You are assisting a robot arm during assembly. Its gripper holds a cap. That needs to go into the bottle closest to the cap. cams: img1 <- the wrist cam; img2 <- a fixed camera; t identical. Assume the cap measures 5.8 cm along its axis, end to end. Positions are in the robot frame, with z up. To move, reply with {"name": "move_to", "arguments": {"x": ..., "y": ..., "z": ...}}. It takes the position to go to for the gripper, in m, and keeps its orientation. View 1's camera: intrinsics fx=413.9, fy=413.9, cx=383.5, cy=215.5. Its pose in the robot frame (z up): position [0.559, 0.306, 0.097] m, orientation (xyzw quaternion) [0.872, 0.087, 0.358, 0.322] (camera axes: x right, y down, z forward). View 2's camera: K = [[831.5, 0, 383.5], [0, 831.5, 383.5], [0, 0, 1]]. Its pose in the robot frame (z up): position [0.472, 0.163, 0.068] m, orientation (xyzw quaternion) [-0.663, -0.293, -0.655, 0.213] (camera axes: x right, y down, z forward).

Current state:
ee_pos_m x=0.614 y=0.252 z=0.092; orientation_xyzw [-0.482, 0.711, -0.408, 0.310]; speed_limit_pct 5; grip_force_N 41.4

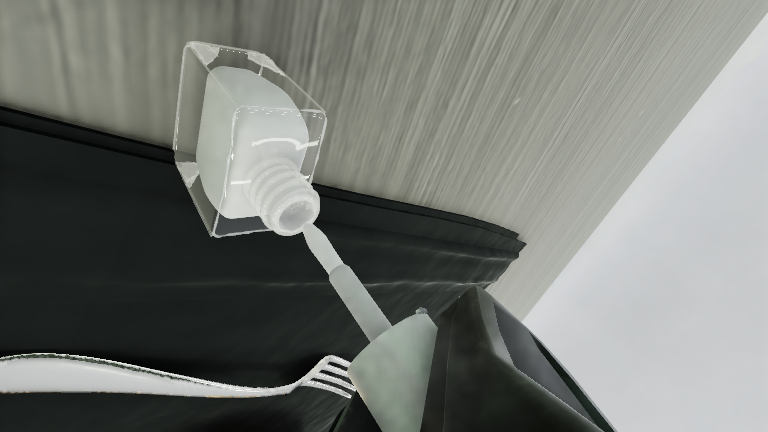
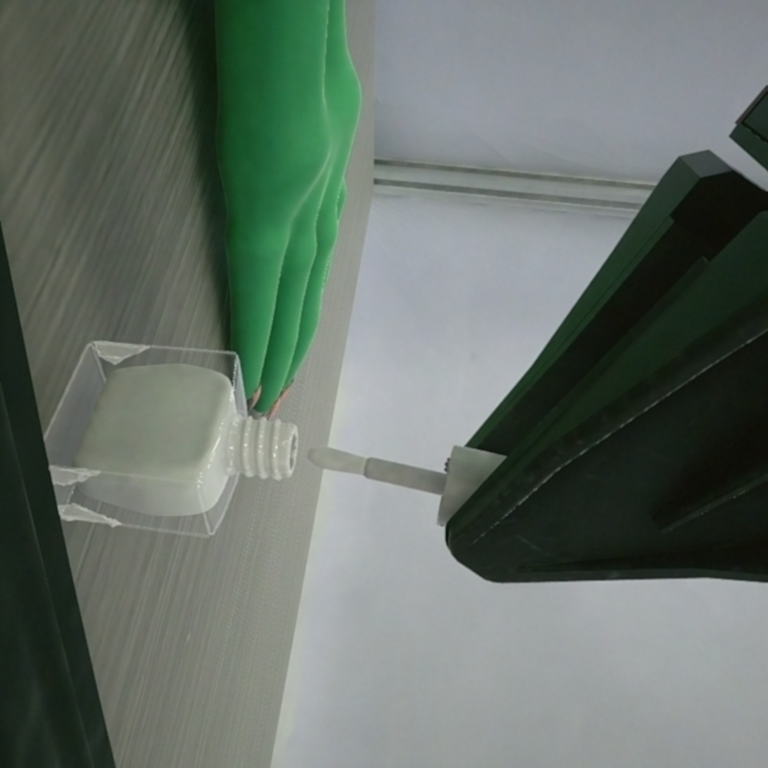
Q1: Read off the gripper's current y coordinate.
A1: 0.252 m
